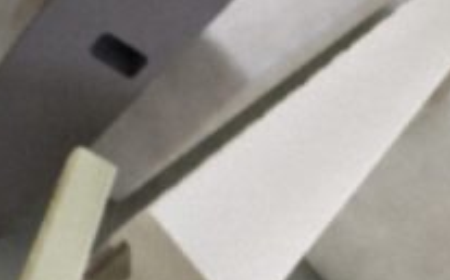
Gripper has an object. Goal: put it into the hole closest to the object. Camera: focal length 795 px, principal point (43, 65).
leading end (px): (93, 160)
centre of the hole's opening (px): (118, 55)
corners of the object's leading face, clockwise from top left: (78, 142), (119, 165), (108, 178), (68, 155)
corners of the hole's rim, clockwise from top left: (104, 30), (151, 59), (131, 80), (86, 52)
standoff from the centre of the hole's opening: 2.14 cm
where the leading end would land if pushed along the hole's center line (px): (110, 82)

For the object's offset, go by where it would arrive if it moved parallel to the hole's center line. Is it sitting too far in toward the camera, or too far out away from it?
Too far out away from it

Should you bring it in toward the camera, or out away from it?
In toward the camera

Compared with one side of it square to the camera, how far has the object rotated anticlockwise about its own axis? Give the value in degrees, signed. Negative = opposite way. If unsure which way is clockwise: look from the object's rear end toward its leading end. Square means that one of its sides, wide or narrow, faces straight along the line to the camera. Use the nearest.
-13.6

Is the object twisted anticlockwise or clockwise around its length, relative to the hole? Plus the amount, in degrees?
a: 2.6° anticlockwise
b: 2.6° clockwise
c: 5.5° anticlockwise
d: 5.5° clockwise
c

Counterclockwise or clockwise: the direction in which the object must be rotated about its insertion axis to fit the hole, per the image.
clockwise

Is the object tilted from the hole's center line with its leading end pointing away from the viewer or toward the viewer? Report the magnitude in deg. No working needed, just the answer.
toward, 2.9°

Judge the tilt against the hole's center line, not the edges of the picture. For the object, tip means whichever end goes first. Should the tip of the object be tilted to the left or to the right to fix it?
The tip should be tilted to the left.
